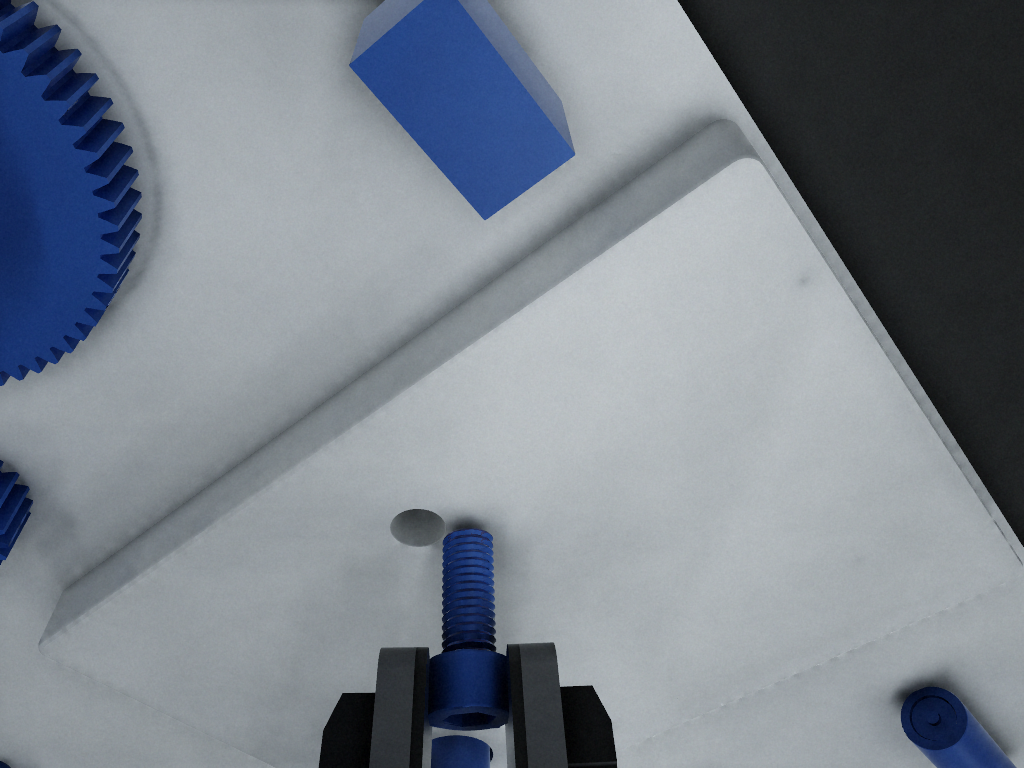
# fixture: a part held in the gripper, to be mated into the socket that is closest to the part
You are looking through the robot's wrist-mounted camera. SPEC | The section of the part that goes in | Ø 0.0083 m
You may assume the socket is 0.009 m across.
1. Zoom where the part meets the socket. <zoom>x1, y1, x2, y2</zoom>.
<zoom>290, 410, 580, 700</zoom>
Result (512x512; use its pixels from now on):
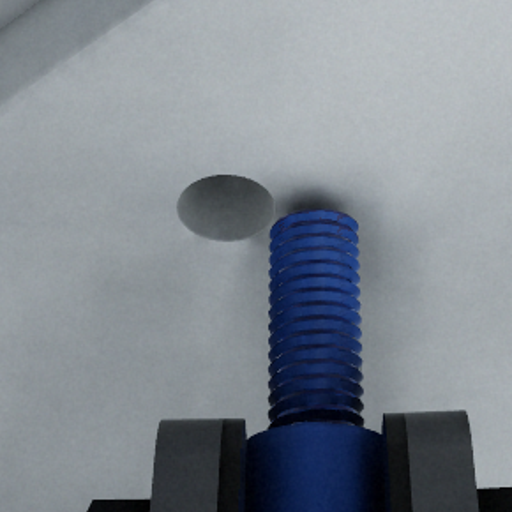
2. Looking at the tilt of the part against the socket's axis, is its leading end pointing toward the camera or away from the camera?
Toward
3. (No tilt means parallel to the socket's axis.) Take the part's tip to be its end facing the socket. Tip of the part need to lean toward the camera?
No
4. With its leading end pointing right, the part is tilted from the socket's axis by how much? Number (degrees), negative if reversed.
0
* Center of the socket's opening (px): (225, 209)
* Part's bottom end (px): (314, 225)
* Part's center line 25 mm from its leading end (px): (312, 501)
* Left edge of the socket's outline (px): (177, 209)
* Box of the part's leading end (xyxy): [269, 205, 358, 245]
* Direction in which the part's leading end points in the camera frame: [-0.03, -0.80, 0.59]
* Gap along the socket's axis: 2.3 mm
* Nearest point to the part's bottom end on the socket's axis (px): (224, 228)
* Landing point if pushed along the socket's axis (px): (313, 207)
